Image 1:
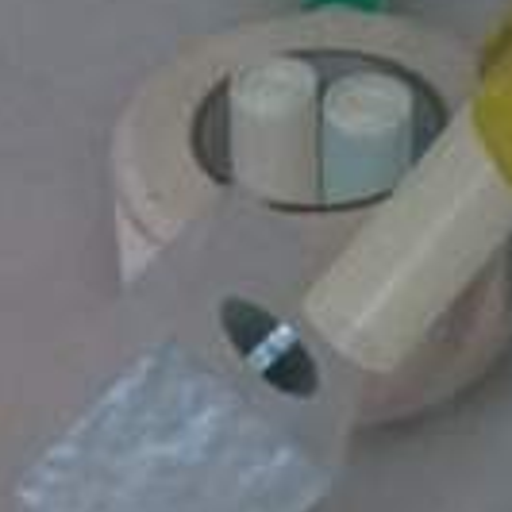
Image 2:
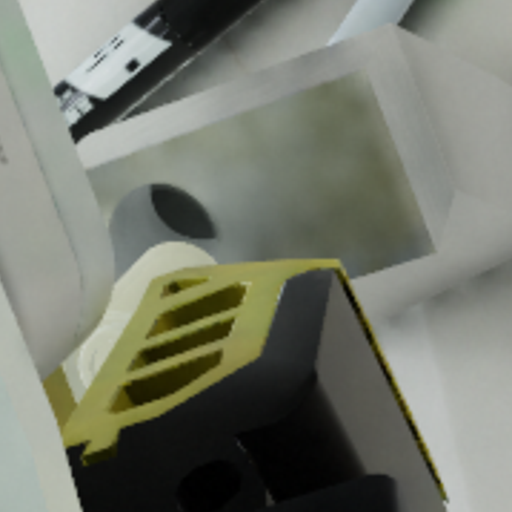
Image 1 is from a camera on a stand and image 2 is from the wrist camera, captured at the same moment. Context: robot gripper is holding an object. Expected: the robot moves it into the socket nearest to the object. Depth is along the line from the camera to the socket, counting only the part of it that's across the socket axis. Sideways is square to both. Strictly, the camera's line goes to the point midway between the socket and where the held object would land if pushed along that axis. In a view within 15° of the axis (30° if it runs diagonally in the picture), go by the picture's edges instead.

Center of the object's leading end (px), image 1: (348, 336)
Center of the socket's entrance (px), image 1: (269, 347)
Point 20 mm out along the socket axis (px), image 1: (374, 248)
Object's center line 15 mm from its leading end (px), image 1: (419, 250)
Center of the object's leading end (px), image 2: (178, 292)
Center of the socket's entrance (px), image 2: (162, 239)
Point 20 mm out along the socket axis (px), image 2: (125, 285)
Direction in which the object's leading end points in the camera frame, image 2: [0.20, -0.23, 0.95]
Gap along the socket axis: 8 mm
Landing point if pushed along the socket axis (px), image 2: (190, 274)
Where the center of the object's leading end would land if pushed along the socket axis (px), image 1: (308, 372)
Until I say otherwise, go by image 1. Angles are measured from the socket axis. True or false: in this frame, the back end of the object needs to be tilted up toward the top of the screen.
False
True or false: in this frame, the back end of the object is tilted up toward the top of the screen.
True
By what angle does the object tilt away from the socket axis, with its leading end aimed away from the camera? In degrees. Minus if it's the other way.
-4.9
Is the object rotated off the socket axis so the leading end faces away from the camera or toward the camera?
Toward
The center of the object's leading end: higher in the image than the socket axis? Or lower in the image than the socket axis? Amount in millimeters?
Lower, 6 mm
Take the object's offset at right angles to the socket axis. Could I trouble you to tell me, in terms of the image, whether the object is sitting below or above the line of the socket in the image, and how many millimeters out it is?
Below, 6 mm
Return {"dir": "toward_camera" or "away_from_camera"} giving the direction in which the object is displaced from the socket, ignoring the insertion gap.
{"dir": "away_from_camera"}
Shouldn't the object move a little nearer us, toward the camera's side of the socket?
Yes
